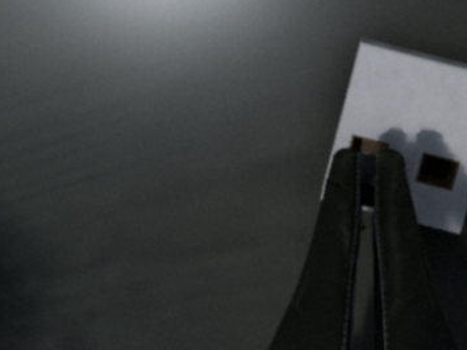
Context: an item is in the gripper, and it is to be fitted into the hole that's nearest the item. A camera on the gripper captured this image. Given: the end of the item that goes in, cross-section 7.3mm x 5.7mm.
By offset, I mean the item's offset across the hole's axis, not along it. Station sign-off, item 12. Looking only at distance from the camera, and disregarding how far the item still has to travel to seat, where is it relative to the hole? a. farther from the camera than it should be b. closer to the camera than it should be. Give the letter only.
b
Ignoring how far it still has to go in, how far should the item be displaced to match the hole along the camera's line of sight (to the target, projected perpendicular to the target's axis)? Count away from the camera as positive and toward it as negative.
+3.3 mm
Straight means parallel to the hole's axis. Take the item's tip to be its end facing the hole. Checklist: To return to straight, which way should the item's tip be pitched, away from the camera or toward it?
The tip should be pitched 15° away from the camera.
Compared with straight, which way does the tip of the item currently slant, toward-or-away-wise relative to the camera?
Toward the camera
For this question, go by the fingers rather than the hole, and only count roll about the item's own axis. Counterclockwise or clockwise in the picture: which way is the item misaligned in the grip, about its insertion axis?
clockwise
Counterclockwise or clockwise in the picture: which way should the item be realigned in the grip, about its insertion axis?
counterclockwise
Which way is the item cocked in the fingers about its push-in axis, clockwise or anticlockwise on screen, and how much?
clockwise, 12°
